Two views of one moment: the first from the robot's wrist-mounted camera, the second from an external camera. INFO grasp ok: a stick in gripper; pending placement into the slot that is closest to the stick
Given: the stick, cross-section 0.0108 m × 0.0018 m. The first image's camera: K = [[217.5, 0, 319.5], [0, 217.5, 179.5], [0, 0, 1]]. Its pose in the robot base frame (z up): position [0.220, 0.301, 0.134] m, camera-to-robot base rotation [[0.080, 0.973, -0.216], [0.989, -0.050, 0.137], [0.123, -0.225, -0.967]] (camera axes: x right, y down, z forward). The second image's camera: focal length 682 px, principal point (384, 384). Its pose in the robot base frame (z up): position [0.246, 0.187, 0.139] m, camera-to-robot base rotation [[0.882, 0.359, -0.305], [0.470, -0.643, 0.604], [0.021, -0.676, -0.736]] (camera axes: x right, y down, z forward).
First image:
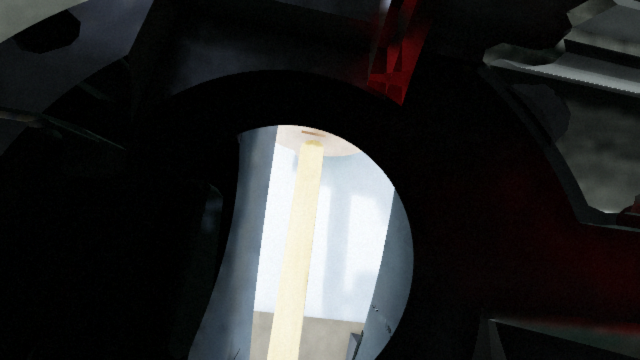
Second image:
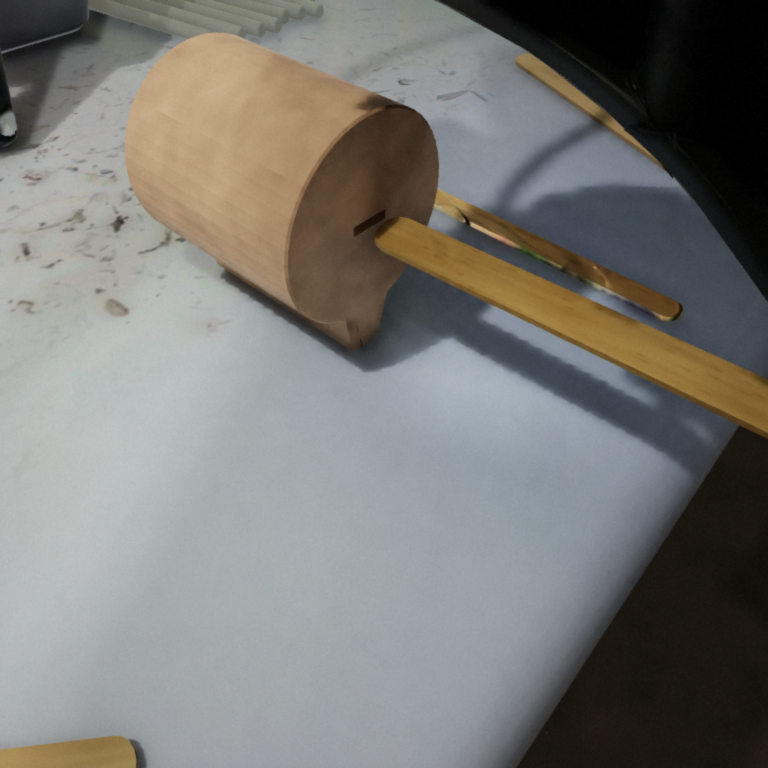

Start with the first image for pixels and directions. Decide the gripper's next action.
Turn the stick 14.9° clockwise, as seen from its rear end. Then guide it straight in.
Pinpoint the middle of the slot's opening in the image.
(313, 134)
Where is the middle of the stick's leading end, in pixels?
(313, 140)
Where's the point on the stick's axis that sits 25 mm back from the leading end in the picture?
(306, 193)
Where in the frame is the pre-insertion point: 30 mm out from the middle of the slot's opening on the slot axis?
(303, 197)
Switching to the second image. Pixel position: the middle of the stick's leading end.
(380, 227)
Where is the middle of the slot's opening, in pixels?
(369, 222)
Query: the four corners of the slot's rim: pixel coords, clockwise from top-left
(353, 227), (385, 208), (385, 218), (353, 237)
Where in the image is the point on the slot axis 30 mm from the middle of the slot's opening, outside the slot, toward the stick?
(467, 274)
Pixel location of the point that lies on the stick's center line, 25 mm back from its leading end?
(463, 266)
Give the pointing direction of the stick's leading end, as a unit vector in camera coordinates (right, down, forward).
[-0.77, -0.46, 0.45]
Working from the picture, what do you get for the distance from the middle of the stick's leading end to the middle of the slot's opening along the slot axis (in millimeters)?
3
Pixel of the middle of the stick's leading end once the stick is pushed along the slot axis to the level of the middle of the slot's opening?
(370, 222)
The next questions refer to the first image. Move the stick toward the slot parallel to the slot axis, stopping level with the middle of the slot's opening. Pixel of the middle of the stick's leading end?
(314, 134)
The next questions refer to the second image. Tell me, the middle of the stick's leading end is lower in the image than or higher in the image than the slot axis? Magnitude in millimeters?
0 mm
